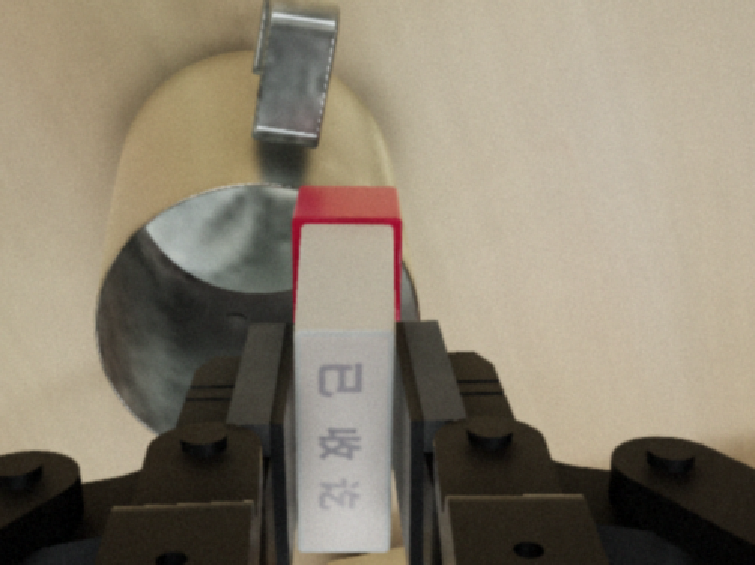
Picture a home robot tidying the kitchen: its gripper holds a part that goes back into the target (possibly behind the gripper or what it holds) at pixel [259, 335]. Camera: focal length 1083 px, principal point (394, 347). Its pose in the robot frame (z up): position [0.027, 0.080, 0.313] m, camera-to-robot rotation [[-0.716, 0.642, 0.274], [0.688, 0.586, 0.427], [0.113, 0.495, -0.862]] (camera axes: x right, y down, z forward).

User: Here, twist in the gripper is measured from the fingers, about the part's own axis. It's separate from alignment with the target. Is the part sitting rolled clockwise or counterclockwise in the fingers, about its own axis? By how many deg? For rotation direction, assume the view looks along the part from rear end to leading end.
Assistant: 1.2° clockwise

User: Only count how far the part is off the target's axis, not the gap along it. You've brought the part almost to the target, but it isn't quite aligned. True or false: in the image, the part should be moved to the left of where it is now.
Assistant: True

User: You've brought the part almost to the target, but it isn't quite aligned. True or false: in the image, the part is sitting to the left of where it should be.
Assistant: False

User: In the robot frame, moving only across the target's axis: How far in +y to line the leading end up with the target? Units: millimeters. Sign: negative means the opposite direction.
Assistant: -3

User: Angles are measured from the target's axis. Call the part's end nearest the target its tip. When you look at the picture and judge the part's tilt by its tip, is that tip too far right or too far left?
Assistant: The tip is too far right.

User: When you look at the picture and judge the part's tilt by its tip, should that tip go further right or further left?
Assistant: The tip should go further left.

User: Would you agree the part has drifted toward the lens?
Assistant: Yes

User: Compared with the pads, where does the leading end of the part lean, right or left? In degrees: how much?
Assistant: 1.1° right

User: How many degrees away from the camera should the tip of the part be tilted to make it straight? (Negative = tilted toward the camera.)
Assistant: -8.0°

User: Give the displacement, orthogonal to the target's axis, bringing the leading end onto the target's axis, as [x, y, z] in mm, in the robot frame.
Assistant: [20.1, -3.4, 0.0]

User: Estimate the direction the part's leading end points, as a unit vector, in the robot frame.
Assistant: [0.04, 0.15, -0.99]

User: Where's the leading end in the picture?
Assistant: (347, 286)

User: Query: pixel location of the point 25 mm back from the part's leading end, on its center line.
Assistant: (346, 335)

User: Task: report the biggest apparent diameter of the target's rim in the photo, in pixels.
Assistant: 318

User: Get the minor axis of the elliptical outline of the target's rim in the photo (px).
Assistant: 275

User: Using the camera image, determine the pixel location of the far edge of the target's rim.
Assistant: (274, 464)

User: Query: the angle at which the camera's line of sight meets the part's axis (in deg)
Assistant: 18.8

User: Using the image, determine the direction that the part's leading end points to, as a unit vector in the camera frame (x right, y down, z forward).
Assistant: [-0.03, -0.37, 0.93]

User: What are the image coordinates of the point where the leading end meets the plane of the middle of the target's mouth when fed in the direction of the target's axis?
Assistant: (346, 277)

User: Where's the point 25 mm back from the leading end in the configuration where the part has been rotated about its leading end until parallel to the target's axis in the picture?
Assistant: (359, 353)

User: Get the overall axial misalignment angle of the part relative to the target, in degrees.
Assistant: 9.1
